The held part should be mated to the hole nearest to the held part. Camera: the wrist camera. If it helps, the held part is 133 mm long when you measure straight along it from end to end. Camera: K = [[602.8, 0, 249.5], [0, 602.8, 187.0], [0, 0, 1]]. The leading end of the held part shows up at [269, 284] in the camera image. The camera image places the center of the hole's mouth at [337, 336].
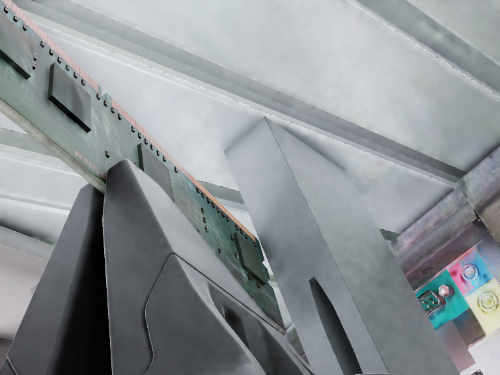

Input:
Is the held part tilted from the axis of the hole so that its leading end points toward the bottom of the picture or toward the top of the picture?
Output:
Down
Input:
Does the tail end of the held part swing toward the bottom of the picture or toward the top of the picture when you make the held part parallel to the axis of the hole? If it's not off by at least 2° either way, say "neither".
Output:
Down
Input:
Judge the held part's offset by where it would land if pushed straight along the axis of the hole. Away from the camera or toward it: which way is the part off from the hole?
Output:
away
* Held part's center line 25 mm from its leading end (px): [213, 234]
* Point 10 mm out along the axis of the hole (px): [314, 329]
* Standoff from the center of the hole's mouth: 3.4 mm
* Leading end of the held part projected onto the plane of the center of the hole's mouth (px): [277, 287]
